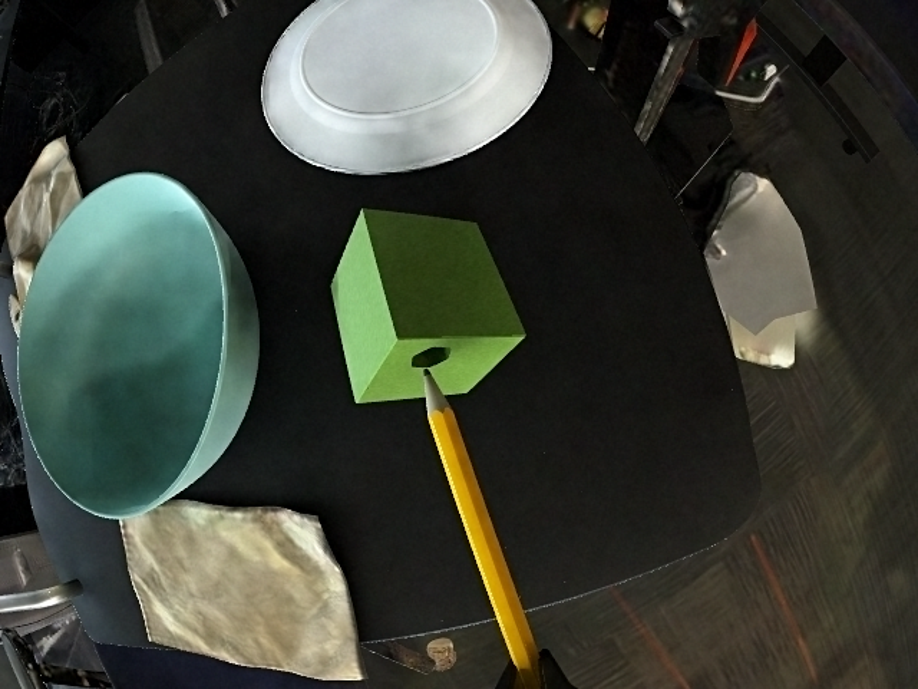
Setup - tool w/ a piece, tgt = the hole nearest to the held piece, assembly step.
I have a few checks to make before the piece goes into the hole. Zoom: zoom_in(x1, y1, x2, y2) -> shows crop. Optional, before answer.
zoom_in(330, 320, 480, 470)
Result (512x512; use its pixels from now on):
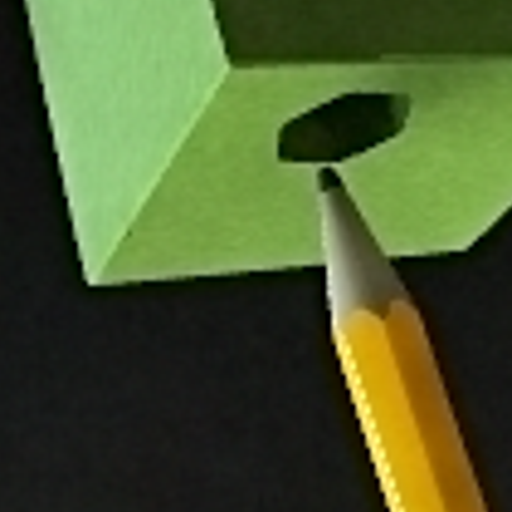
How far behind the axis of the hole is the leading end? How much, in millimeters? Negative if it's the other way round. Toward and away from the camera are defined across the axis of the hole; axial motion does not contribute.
-2.4
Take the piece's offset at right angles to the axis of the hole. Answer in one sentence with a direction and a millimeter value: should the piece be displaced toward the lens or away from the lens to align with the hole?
It should be displaced 2.4 mm away from the lens.
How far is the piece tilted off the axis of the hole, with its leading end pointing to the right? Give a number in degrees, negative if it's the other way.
-1
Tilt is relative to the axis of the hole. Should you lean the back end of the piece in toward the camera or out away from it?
toward
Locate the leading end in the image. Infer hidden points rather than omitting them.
(324, 167)
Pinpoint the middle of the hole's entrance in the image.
(344, 128)
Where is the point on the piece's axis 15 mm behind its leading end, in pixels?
(376, 326)
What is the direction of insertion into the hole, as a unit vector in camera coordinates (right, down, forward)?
[-0.30, -0.85, 0.43]
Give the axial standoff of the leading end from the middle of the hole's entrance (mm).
4.2
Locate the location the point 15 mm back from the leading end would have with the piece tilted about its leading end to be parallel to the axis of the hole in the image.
(372, 322)
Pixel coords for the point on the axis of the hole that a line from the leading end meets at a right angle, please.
(356, 169)
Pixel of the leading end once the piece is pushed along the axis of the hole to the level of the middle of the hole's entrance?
(312, 126)
